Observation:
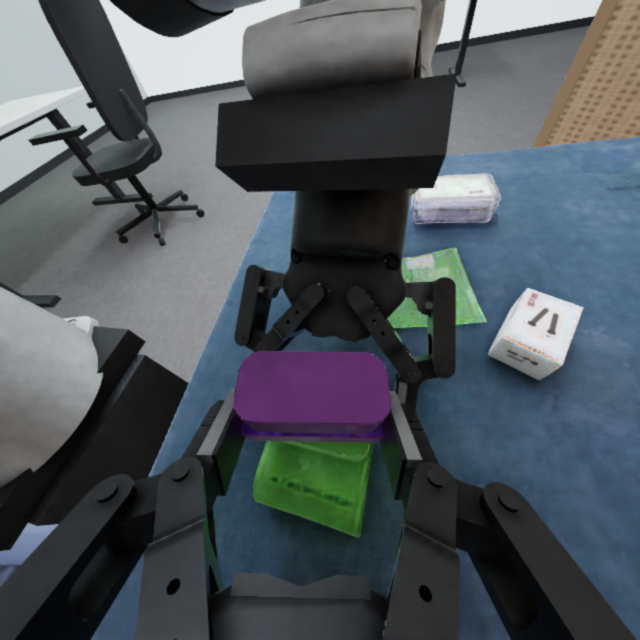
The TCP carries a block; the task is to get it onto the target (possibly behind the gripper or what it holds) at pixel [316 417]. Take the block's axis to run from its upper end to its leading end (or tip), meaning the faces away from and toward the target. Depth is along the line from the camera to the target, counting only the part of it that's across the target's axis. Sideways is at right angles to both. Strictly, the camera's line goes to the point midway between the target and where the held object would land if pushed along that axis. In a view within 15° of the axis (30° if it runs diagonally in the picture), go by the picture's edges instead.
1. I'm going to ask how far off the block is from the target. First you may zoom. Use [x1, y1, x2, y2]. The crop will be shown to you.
[220, 340, 400, 520]
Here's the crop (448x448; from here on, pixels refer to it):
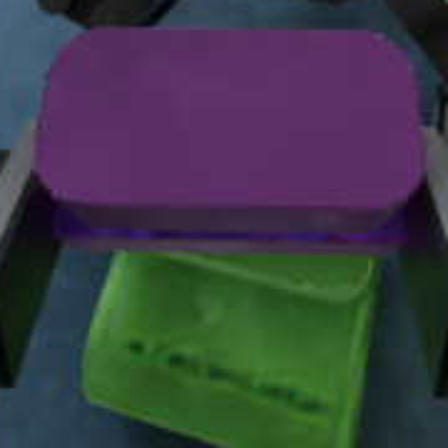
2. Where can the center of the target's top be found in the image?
[240, 192]
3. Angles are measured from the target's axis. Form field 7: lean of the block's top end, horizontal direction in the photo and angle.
Right, 5°
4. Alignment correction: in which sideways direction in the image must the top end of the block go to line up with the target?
Left
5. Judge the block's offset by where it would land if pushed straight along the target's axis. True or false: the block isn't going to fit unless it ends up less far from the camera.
True
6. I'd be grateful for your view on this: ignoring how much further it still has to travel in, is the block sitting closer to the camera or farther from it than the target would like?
farther
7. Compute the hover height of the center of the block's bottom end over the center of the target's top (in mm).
7 mm
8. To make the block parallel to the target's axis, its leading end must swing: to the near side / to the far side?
Near side
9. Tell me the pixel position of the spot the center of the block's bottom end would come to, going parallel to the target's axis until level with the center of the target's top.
[239, 181]
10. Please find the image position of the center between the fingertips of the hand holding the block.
[232, 164]
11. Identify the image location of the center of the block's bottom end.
[233, 171]
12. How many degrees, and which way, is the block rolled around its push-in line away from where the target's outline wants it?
14° counterclockwise.
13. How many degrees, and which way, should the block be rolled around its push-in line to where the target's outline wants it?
14° clockwise.
